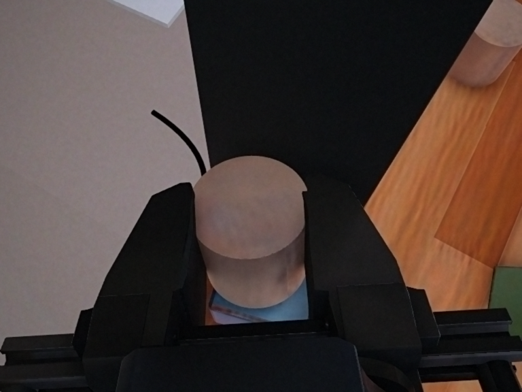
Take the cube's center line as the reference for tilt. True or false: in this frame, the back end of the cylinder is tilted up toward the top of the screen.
True
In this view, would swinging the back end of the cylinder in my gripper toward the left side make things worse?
Yes
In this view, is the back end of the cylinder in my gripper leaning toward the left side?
Yes
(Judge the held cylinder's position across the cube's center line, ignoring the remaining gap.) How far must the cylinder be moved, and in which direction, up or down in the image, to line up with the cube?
2.3 mm down
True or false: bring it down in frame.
True
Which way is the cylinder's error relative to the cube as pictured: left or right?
Left
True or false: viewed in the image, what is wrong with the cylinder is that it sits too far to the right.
False
